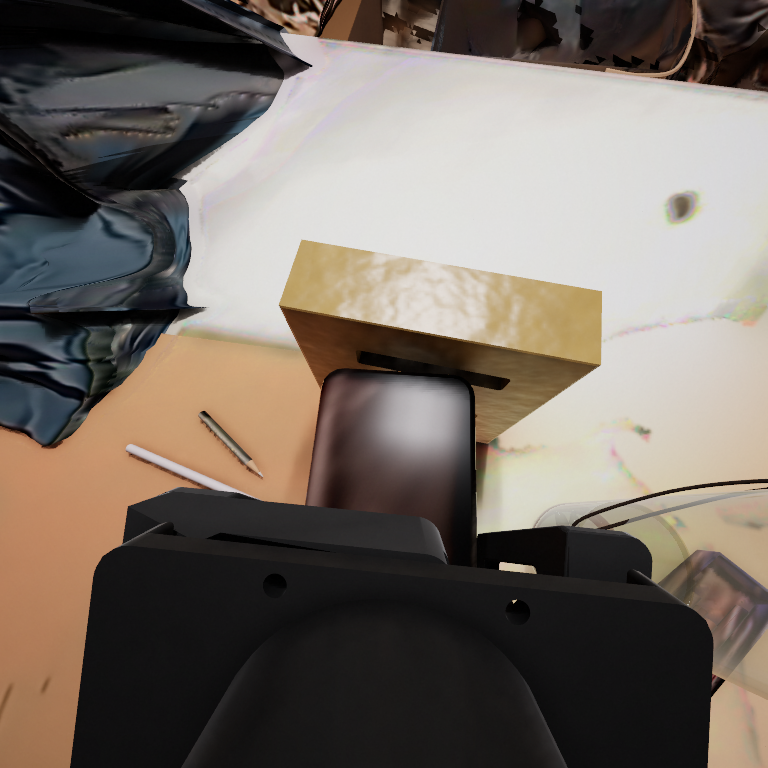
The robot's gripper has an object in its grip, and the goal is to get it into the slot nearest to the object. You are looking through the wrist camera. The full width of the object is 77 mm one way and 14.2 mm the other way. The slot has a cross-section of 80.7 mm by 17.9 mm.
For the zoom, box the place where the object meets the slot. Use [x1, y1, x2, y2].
[160, 230, 560, 630]
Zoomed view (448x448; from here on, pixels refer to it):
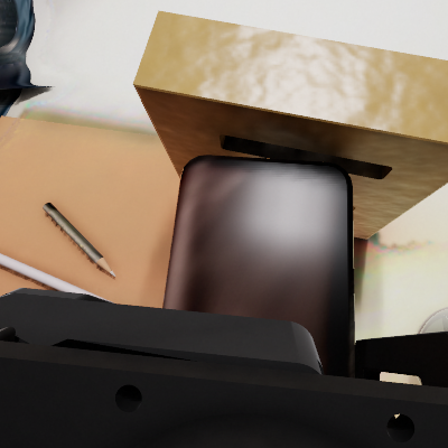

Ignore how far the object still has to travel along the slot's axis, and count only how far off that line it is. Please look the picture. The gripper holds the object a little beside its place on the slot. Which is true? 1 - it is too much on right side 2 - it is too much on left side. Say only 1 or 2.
2

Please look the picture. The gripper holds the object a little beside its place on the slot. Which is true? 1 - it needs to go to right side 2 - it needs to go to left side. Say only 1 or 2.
1

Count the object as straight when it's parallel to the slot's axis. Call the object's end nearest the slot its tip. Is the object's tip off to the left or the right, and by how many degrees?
The left, 8°

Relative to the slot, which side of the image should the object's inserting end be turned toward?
Right

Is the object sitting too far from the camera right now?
No

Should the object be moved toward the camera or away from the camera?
away from the camera

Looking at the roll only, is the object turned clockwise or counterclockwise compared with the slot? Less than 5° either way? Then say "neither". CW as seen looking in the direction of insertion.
neither
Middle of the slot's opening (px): (302, 157)
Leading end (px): (267, 162)
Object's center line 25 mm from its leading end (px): (263, 214)
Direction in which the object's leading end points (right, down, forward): [0.07, -0.94, 0.35]
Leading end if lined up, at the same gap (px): (300, 170)
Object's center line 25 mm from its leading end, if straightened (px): (256, 213)
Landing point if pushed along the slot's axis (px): (269, 149)
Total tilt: 8°
